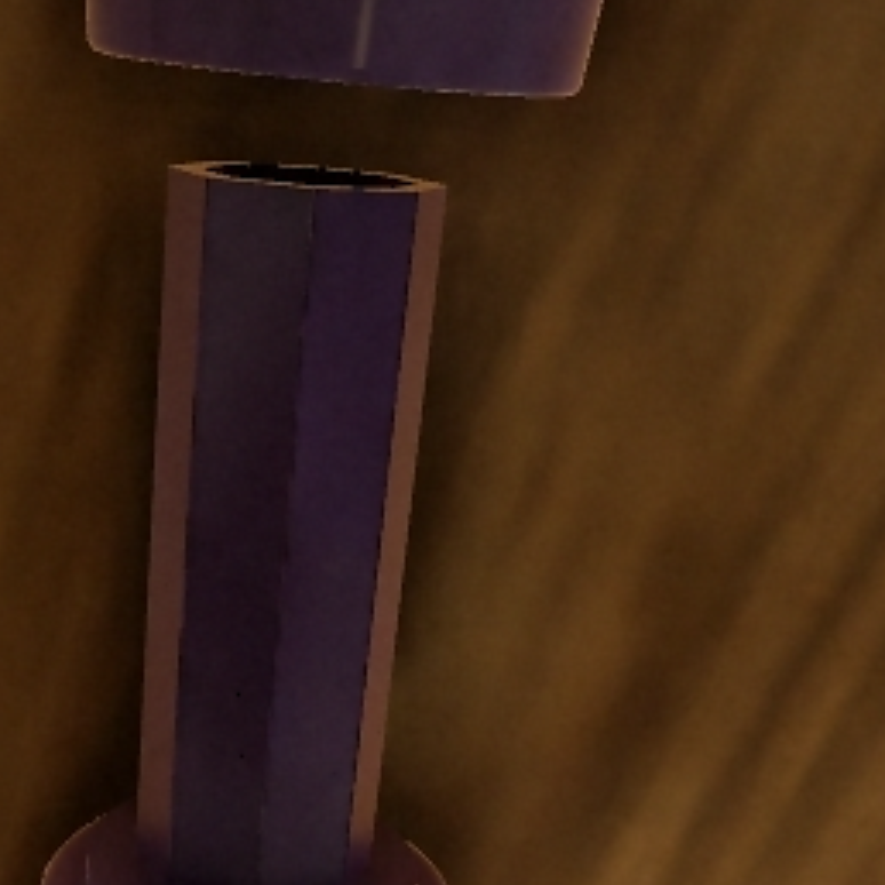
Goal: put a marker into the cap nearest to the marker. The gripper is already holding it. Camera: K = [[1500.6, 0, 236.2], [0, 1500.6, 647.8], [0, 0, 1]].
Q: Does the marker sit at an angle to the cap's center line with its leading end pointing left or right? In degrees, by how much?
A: Left, 1.1 degrees

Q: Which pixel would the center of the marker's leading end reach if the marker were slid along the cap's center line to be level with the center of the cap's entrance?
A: (319,69)

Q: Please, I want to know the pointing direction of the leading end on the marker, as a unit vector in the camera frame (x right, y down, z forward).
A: [0.07, -0.93, -0.37]

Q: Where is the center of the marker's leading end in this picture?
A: (308,175)

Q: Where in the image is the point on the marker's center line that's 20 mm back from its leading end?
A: (262,734)

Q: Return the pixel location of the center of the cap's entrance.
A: (332,72)

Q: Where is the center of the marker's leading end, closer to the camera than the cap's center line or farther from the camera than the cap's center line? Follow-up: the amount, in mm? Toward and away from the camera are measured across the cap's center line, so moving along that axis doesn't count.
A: Hard to tell from this view: somewhere between 9.0 mm closer and 5.0 mm farther. I'd look again from closer, or from another side.

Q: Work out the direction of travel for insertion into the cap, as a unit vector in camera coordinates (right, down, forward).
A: [0.09, -0.92, -0.39]

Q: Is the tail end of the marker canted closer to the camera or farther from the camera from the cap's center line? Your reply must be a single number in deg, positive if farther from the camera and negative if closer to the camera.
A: -0.9

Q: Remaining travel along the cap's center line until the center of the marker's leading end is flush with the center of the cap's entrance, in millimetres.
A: 3.2 mm
